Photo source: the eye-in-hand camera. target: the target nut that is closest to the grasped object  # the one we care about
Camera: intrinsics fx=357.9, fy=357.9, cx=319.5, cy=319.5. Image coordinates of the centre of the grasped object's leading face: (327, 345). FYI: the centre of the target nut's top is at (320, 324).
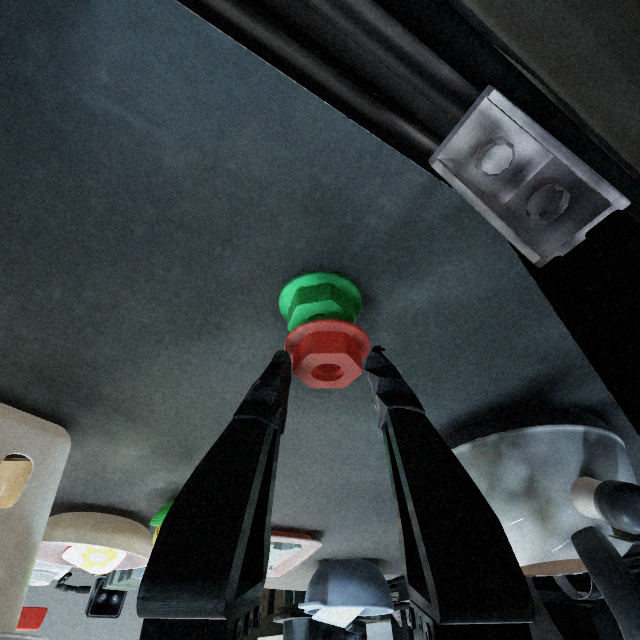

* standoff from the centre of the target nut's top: 3.5 mm
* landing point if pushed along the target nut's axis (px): (326, 339)
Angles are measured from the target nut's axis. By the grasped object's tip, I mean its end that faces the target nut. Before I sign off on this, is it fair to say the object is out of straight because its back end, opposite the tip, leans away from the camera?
Yes
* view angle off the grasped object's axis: 53°
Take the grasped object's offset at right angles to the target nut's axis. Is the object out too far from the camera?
Yes
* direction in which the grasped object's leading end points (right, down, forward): [-0.01, -0.75, 0.66]
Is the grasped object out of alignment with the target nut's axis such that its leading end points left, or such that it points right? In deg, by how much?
0°
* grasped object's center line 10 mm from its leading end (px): (327, 366)
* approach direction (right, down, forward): [-0.01, -0.71, 0.70]
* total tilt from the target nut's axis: 3°
